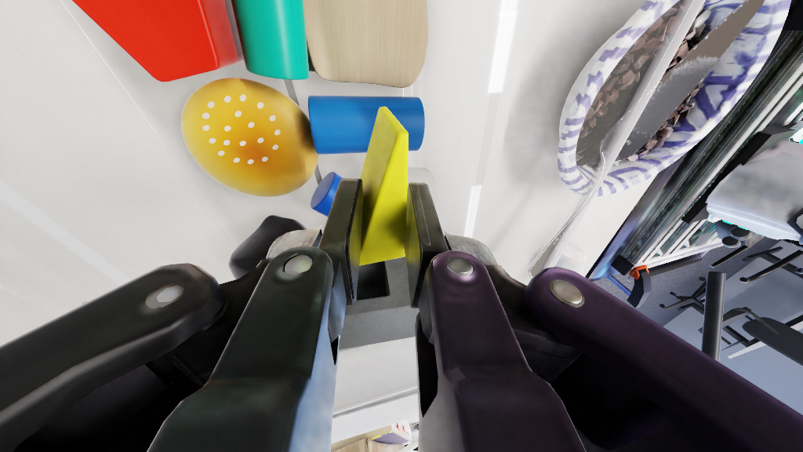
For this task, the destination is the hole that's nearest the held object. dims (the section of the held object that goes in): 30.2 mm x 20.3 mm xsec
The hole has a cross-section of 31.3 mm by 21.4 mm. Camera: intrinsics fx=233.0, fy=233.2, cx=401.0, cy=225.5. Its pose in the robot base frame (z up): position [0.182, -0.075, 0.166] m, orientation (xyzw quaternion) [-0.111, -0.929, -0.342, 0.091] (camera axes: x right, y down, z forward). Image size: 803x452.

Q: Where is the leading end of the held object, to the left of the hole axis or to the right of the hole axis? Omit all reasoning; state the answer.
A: Right
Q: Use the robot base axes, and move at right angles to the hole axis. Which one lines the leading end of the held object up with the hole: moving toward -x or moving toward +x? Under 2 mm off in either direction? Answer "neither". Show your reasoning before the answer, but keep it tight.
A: Move to the right ≈ -4.5 mm, along [-0.98, 0.16, 0.08]
Move away from the viewer ≈ 18.5 mm, along [-0.08, 0.01, -1.00]
x: -4.5 × -0.98 + 18.5 × -0.08 = 2.9 mm
Answer: +x
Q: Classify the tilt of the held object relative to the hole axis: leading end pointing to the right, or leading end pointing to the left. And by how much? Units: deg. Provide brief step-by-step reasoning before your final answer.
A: Leading end at [374, 236]
30 mm back along its center line: [367, 172]
If it were straight, that would be at [369, 171]
The difference has a component of 2.5 px to the left
At about 2.93 px/mm, that's 2.5 / 2.93 = 0.9 mm
Its tail end leans asin(0.9 / 30) = 2° that way, so its leading end points to the right
Answer: Right, 2°
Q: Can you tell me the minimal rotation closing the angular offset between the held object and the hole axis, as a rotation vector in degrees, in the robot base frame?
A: [0, 0, -2]
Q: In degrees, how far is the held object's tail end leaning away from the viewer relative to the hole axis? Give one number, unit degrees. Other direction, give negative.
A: 0
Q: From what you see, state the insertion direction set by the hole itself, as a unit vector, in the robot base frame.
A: [0.16, 0.99, 0.00]
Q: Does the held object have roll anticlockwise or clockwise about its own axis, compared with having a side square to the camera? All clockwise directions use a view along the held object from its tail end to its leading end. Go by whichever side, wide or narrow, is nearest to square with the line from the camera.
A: Anticlockwise
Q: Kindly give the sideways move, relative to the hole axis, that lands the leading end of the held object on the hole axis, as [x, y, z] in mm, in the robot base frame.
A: [3.1, -0.5, -18.7]
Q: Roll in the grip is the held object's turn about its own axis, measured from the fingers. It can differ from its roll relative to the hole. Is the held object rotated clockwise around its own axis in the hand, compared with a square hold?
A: No
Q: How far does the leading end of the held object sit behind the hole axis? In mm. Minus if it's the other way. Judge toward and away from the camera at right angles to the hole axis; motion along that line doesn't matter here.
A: -18.5
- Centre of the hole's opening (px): [369, 276]
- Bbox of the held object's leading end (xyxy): [348, 212, 406, 268]
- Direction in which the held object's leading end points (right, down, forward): [0.01, 0.77, 0.64]
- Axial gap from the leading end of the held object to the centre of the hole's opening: 48.2 mm
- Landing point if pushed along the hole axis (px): [379, 301]
